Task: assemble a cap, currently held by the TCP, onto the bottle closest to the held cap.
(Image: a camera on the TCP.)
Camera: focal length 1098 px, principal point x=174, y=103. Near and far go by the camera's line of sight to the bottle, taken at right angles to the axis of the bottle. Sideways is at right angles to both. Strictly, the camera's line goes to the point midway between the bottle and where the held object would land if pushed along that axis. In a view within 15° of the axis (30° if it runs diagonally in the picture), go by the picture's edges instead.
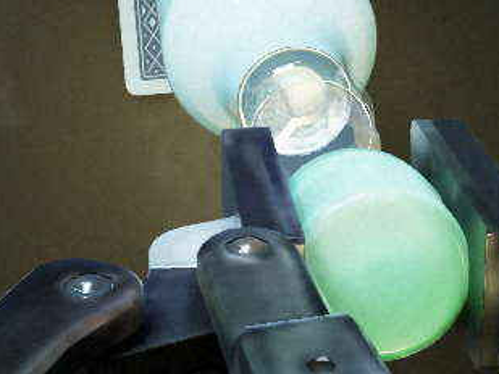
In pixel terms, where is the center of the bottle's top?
x=324, y=167
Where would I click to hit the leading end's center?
x=353, y=230
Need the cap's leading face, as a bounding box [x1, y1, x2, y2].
[267, 147, 439, 312]
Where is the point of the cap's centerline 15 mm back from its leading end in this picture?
x=373, y=264
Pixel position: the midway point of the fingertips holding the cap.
x=338, y=183
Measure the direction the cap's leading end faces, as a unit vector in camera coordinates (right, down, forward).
[-0.02, -0.19, 0.98]
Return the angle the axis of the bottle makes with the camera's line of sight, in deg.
26
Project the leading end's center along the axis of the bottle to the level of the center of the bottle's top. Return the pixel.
x=329, y=176
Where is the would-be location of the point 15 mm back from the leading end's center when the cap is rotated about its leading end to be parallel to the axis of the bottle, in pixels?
x=375, y=281
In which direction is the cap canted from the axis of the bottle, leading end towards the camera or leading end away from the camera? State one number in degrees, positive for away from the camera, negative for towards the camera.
9
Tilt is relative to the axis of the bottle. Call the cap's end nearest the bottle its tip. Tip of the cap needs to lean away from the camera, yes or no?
No
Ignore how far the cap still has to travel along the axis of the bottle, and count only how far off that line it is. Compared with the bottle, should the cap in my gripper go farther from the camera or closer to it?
It should go closer to the camera.
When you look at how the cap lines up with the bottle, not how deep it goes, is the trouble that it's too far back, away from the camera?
Yes
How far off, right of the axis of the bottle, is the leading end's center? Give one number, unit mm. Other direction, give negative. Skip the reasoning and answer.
0.2
